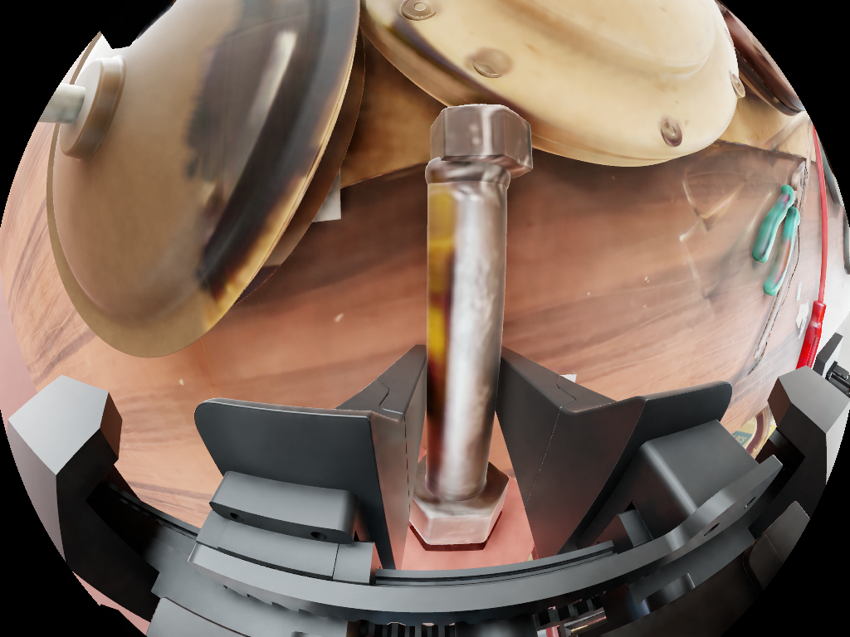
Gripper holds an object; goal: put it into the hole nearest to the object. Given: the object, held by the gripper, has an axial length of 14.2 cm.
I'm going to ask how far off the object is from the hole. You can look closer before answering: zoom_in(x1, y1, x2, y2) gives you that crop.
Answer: zoom_in(230, 40, 760, 570)
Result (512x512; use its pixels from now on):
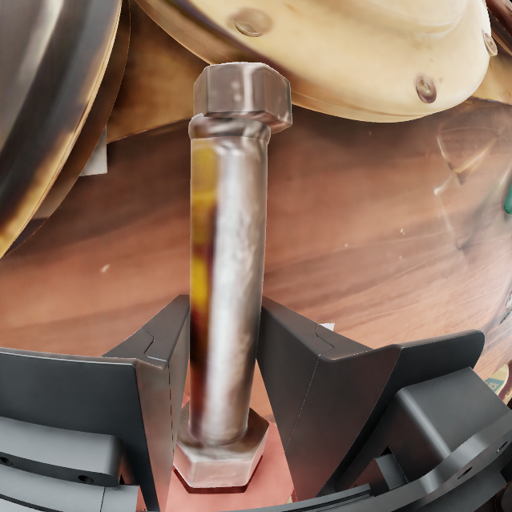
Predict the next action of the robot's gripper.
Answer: Swing the object's tail end 5° to the right and 4° nearer to the camera, pivoting on its leading end. Then slide it straight in.
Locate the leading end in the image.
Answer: (215, 455)
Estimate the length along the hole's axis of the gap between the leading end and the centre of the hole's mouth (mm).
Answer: 2
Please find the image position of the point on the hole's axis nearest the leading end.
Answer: (215, 454)
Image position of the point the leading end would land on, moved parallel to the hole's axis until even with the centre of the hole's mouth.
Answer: (214, 457)
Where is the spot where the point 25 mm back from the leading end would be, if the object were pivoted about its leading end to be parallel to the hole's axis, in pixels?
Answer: (223, 419)
